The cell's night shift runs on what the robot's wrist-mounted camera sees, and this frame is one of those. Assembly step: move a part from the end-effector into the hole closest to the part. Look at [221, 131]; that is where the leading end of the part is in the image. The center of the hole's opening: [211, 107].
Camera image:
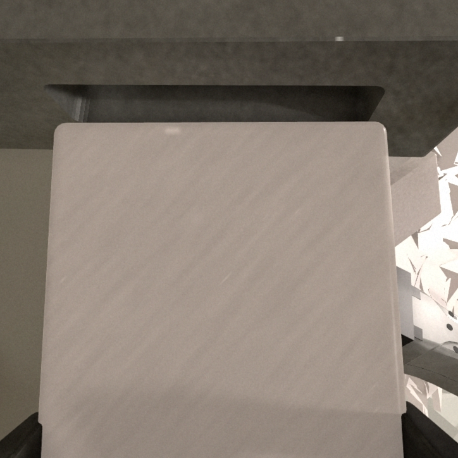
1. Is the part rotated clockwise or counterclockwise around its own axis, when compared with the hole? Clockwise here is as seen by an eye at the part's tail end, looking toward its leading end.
clockwise

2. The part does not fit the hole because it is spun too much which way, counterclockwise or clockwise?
clockwise

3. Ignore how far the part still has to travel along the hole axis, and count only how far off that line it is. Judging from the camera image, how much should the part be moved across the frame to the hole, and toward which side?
3.2 mm toward the left

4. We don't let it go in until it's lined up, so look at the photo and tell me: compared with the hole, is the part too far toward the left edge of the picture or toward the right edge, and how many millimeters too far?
Toward the right edge, 3.2 mm

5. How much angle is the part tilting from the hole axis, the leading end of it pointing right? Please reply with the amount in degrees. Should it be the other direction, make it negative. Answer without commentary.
-4

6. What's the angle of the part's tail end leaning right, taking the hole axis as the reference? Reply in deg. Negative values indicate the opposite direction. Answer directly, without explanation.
4

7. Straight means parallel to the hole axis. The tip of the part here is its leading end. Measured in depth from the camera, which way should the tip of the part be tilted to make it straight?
Away from the camera

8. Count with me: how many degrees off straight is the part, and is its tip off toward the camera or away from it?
5 degrees, toward the camera.
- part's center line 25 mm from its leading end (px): [222, 223]
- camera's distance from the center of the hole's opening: 10.9 cm
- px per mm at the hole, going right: 3.6
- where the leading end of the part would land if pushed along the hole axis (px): [223, 107]
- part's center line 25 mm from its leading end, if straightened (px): [216, 221]
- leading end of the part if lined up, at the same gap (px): [210, 131]
